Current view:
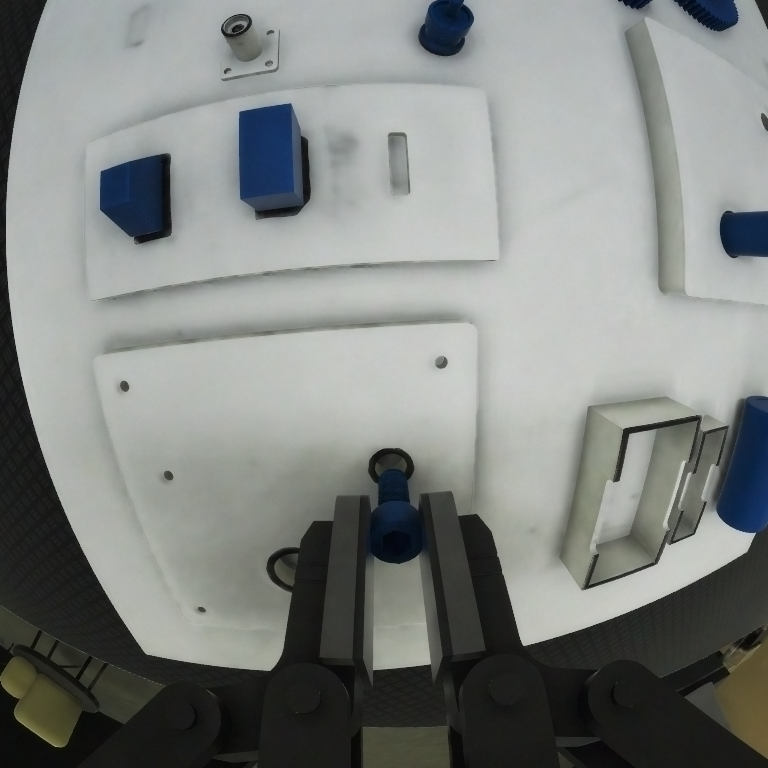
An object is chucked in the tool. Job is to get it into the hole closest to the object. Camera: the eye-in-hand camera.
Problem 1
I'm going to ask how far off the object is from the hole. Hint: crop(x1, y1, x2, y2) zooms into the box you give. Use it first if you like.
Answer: crop(320, 420, 460, 560)
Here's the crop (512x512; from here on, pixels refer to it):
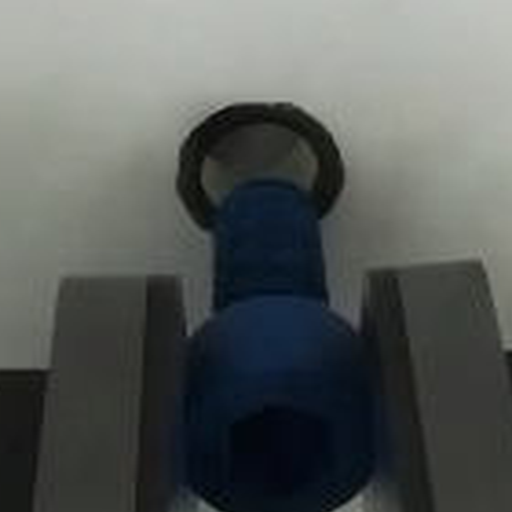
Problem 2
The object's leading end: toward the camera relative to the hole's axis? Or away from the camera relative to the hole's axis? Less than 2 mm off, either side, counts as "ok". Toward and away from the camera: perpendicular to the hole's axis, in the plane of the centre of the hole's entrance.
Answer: Away
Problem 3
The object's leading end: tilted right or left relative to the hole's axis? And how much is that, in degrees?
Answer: Right, 4°
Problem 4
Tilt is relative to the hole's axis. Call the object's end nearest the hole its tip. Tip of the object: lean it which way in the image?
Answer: Left
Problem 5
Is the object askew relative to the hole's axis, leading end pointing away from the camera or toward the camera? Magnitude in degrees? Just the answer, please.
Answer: Away, 1°
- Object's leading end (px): (266, 220)
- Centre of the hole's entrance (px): (260, 175)
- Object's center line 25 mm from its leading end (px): (277, 422)
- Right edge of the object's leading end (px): (318, 212)
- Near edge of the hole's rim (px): (250, 124)
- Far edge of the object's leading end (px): (274, 264)
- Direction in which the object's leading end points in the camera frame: [-0.01, -0.26, 0.97]
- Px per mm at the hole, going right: 13.1
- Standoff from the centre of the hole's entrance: 2.2 mm
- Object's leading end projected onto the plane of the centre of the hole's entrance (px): (263, 206)
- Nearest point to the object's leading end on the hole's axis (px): (262, 189)
